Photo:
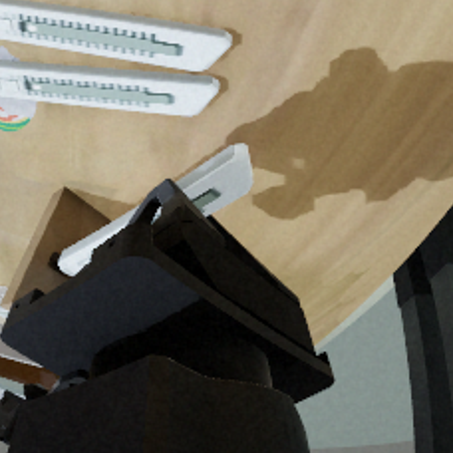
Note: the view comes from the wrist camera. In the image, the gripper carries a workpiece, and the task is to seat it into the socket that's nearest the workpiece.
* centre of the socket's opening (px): (65, 267)
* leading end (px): (67, 267)
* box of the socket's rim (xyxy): [48, 252, 80, 282]
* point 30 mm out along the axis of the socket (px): (90, 257)
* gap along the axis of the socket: 6.1 mm
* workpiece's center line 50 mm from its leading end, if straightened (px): (114, 249)
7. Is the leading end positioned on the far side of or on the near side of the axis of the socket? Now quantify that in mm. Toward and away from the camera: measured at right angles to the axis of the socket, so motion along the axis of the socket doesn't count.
near side, 2.4 mm
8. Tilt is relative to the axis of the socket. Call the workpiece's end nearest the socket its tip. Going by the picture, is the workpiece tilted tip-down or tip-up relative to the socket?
tip-down
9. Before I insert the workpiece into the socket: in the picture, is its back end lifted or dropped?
Lifted
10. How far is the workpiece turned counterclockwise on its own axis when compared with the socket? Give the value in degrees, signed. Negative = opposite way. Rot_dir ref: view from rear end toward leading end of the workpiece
1
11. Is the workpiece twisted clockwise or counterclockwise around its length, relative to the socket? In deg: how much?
counterclockwise, 1°
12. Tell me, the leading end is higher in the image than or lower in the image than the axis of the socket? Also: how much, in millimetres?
lower, 0.7 mm
